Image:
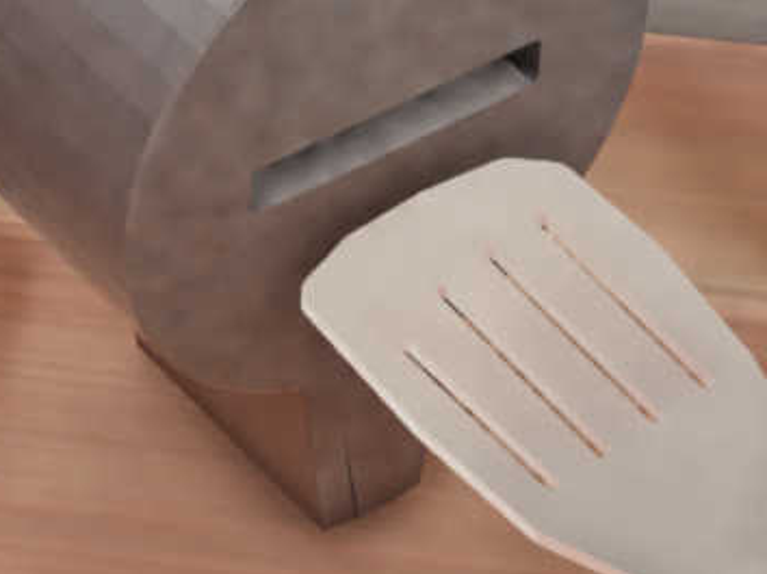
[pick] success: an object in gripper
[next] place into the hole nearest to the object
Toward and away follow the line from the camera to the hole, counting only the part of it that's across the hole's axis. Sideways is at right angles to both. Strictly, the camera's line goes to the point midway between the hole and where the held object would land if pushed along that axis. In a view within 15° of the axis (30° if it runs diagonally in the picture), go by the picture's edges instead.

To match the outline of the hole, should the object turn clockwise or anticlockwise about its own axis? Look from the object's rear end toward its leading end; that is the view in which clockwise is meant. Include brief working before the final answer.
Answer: Across its leading end, its midline runs from (316, 257) to (491, 157)
Matched to the hole, that would run from (316, 249) to (490, 165)
So it's rolled about 6° anticlockwise
Answer: clockwise
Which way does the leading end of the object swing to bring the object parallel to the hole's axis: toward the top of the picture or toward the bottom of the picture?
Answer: down
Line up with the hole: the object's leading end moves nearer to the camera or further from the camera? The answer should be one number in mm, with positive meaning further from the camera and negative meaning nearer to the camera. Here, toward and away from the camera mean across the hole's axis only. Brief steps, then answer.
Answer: Leading end at (404, 207), hole at (397, 127)
Gap along the axis ≈ 4.9 mm
Pushed straight in, it lands at (376, 182)
Its miss has a component of 22.4 px further from the camera
Scale that way ≈ 5.34 px/mm
Offset = 22.4 / 5.34 = 4.2 mm
Answer: -4.2
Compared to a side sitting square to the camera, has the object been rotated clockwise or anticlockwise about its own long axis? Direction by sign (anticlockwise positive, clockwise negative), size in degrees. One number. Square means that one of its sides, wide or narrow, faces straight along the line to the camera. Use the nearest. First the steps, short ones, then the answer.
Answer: Across its leading end, its midline runs from (316, 257) to (491, 157)
Square to the camera, that would run from (327, 284) to (481, 129)
So it's rolled about 28° clockwise
Answer: -28
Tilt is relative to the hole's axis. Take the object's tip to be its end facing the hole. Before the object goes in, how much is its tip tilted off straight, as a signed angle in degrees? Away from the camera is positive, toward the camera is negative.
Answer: -3°
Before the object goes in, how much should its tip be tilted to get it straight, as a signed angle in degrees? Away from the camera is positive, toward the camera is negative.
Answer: +3°
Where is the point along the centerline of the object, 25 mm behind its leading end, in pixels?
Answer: (548, 348)
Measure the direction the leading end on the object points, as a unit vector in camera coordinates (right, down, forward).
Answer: [-0.55, -0.58, 0.60]
